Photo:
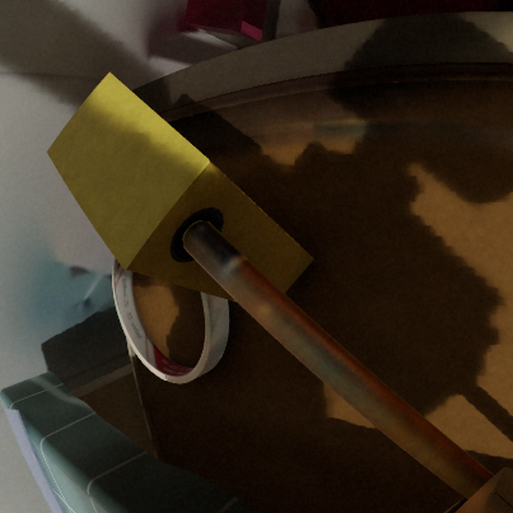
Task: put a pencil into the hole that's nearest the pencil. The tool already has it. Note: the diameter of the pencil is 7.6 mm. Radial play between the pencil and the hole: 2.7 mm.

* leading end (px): [192, 230]
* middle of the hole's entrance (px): [197, 235]
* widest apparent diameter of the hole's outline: 58 px
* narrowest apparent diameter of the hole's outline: 32 px
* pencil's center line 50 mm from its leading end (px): [371, 398]
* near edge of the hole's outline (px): [185, 223]
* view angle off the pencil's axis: 62°
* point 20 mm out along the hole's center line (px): [255, 293]
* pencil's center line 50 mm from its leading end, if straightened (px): [371, 401]
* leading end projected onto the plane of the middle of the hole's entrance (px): [188, 227]

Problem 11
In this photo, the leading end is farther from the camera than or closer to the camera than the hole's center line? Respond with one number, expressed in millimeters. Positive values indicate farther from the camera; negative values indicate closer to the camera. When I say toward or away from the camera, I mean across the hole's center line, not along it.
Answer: -4.8

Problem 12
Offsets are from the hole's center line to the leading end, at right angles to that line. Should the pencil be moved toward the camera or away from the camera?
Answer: away from the camera

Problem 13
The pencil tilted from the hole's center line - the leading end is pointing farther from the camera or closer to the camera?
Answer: closer

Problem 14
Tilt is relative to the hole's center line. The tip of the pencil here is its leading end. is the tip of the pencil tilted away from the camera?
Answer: no
